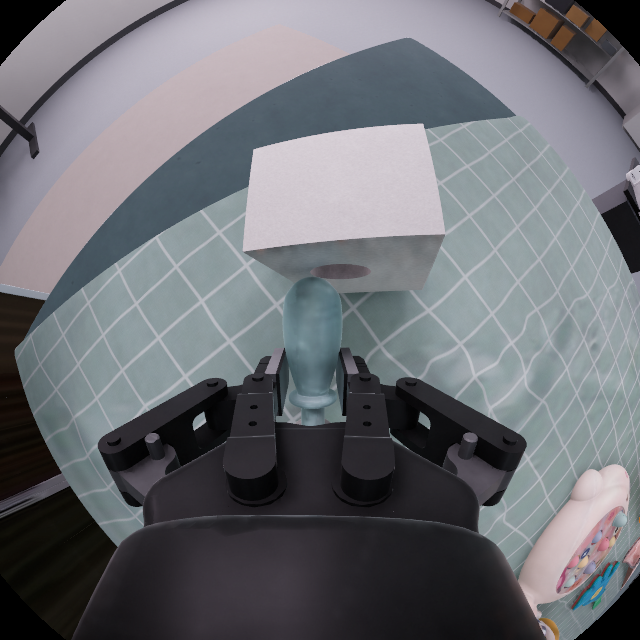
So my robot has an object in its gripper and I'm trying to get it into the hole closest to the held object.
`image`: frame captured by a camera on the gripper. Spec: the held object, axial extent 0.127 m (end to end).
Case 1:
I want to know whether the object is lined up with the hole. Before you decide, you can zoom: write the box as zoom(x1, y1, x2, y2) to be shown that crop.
zoom(220, 220, 490, 490)
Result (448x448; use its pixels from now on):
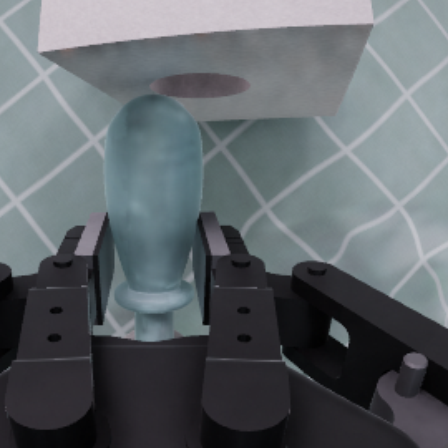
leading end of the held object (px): [153, 93]
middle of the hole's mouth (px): [200, 86]
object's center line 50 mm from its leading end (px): [153, 248]
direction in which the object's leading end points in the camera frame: [0.00, -1.00, -0.06]
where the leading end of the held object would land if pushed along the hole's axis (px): [153, 86]

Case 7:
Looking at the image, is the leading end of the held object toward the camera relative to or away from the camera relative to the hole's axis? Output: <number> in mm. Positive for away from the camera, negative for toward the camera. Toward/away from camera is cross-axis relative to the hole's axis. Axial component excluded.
-0.7

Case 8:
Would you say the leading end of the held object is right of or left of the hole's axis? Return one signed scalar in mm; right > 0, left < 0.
-14.9

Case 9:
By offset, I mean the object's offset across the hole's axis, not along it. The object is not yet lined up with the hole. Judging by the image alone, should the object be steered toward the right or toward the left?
Toward the right

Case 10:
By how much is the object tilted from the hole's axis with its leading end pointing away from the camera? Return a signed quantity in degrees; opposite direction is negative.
-9

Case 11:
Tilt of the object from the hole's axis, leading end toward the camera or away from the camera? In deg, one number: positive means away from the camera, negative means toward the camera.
-9

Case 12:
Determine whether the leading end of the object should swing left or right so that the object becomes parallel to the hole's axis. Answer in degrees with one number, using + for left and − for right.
0
